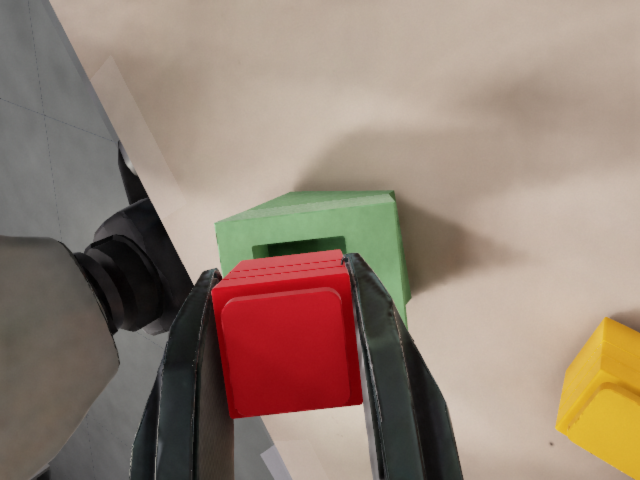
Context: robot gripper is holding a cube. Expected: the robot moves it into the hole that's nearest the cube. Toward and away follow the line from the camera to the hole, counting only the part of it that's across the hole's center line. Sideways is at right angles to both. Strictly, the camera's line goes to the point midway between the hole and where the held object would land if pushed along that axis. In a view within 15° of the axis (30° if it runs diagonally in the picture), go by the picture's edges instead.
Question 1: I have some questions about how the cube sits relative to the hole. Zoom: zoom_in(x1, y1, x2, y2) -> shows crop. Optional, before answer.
zoom_in(180, 170, 440, 430)
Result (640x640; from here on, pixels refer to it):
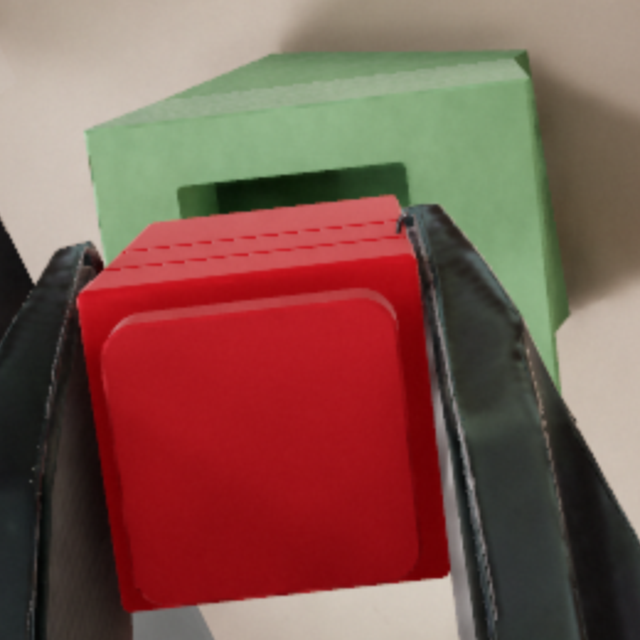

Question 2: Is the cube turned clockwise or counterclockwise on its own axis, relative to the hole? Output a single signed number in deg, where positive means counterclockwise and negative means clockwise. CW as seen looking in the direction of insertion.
-1

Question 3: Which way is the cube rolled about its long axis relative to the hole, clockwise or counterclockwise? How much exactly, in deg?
1° clockwise

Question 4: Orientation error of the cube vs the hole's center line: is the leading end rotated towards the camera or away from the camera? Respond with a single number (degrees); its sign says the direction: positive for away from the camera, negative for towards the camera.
+4

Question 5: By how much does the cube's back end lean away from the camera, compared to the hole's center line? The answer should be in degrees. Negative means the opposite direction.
-4

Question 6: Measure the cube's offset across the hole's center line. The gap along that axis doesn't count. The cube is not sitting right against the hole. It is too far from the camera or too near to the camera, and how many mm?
Too near to the camera, by 2 mm.
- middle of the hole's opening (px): (304, 287)
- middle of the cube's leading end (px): (286, 331)
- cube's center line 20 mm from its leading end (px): (277, 379)
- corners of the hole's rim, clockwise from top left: (175, 186), (405, 161), (432, 386), (208, 406)
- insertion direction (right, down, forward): [0.09, -0.16, 0.98]
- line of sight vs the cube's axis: 15°
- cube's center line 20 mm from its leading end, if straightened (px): (260, 385)
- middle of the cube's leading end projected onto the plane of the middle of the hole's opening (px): (312, 278)
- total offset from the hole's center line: 2 mm
